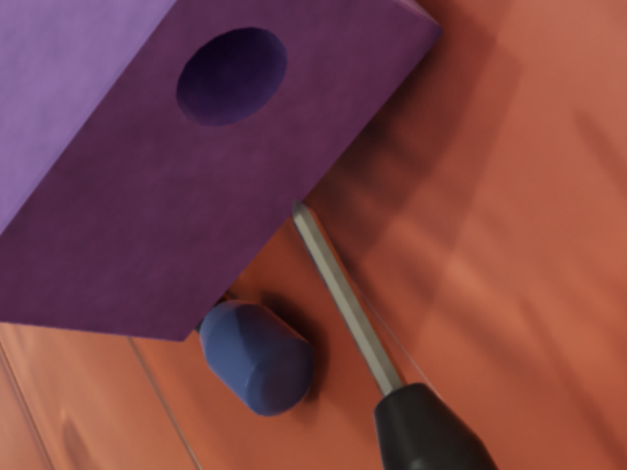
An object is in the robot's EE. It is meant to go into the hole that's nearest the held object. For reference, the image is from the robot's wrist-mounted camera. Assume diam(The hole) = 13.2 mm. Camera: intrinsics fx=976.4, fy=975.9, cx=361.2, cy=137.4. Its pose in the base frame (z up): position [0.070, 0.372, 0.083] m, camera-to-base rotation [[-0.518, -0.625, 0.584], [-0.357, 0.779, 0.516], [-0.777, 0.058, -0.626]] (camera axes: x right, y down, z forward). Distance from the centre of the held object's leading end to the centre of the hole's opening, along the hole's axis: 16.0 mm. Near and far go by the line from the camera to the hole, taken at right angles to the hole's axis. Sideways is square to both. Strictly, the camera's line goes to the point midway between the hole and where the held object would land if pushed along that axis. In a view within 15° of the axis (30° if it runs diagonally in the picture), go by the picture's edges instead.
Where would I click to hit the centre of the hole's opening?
(233,78)
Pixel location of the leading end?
(293,197)
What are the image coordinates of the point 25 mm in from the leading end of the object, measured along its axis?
(412,423)
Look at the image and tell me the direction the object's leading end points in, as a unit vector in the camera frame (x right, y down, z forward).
[-0.45, -0.76, 0.48]
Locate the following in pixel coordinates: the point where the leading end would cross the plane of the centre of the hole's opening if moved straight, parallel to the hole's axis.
(222,100)
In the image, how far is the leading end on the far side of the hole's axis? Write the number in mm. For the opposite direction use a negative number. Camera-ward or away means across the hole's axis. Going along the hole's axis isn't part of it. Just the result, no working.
2
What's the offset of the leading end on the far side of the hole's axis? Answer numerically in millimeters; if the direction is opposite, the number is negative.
2
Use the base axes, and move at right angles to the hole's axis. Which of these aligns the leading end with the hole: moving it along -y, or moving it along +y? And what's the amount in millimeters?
-y, 3 mm
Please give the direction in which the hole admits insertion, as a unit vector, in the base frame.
[1.00, 0.00, 0.00]
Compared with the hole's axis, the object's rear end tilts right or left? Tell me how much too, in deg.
Left, 7 degrees
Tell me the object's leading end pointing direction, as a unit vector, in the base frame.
[0.98, -0.18, 0.01]
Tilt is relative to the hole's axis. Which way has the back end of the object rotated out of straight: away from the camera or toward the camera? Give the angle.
Away from the camera, 8°
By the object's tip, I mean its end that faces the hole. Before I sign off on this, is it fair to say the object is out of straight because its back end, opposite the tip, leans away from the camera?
Yes
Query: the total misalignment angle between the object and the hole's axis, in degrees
11 degrees
